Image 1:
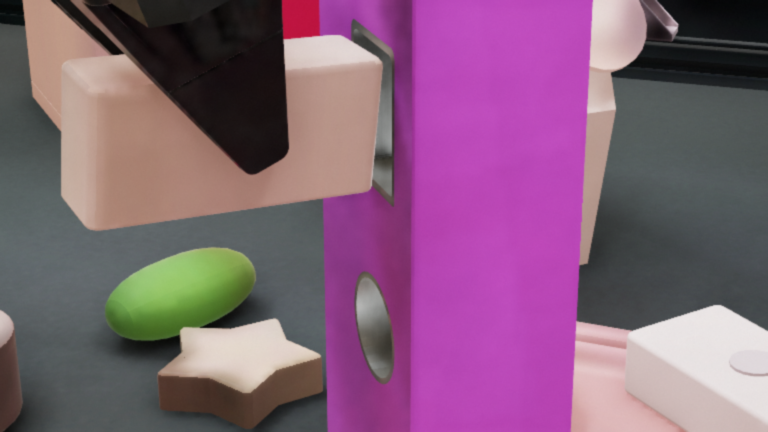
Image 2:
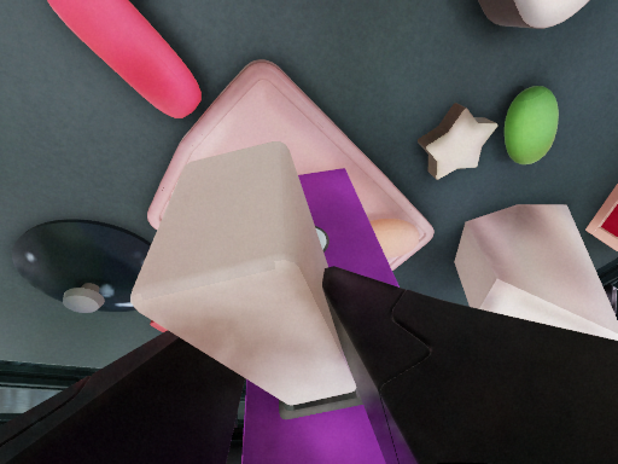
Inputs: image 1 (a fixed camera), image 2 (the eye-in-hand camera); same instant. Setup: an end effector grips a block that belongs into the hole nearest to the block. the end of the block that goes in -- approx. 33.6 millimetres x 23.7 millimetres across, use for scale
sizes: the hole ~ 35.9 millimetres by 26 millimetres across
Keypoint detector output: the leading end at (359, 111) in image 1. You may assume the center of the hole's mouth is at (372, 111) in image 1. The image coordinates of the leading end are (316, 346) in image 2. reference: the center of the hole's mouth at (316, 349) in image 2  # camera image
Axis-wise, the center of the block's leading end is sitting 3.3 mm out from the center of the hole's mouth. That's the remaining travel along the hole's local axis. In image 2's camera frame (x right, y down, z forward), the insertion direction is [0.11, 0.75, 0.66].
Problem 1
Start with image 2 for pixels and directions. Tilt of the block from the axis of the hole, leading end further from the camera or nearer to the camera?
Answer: further

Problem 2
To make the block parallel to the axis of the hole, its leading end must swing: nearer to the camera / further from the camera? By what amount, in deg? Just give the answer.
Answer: 4.5° nearer

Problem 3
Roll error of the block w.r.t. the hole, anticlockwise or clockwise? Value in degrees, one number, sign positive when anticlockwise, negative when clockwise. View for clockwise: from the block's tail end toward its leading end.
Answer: -0.8

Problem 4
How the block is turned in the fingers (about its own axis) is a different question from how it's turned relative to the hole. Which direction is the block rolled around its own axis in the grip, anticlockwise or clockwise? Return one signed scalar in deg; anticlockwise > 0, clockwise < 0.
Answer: -2.7

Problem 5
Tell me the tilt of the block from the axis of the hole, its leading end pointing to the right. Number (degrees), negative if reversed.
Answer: 8.5

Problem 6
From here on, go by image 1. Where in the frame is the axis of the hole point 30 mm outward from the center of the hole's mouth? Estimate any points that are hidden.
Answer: (252, 128)

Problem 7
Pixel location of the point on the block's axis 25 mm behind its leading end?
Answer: (264, 122)

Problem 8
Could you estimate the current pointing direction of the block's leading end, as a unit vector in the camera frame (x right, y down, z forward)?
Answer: [0.87, -0.13, 0.47]

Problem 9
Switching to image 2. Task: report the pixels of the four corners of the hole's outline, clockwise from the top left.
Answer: (280, 312), (341, 303), (364, 398), (283, 411)

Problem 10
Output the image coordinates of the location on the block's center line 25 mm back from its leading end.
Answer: (298, 317)

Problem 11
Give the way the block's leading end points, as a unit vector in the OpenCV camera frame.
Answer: [0.24, 0.66, 0.71]

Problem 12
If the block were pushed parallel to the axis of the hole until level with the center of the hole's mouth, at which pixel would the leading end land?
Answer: (317, 351)

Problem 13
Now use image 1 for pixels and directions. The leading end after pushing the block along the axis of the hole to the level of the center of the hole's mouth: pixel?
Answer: (372, 109)
